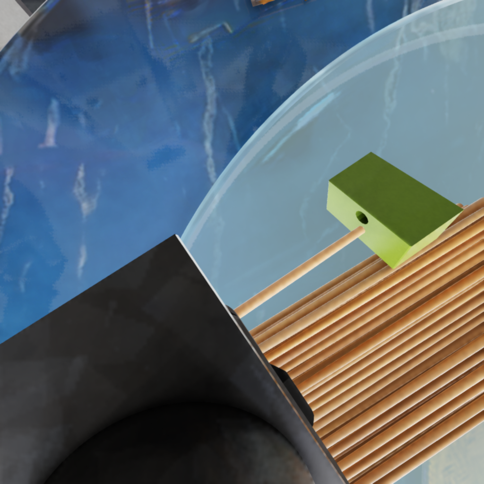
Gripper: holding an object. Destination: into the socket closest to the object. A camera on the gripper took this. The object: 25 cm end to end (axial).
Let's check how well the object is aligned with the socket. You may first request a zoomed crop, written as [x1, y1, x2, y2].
[310, 180, 440, 310]
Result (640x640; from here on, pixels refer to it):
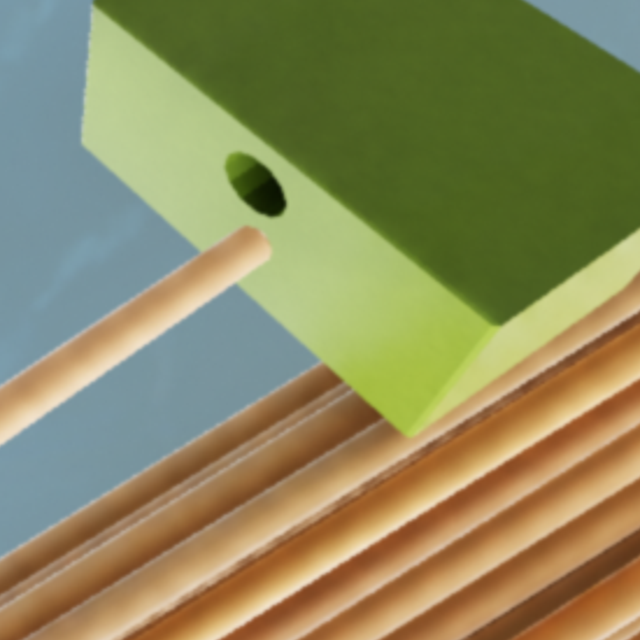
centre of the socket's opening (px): (254, 184)
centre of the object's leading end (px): (259, 239)
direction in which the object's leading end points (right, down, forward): [0.83, -0.55, 0.05]
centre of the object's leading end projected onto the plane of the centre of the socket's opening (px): (345, 180)
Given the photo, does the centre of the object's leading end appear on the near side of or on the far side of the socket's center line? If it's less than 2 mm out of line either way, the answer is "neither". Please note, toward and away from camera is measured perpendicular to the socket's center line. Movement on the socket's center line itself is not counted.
near side
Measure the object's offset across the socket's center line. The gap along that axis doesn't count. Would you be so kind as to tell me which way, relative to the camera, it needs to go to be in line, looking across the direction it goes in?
Away from the camera
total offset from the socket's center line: 19 mm
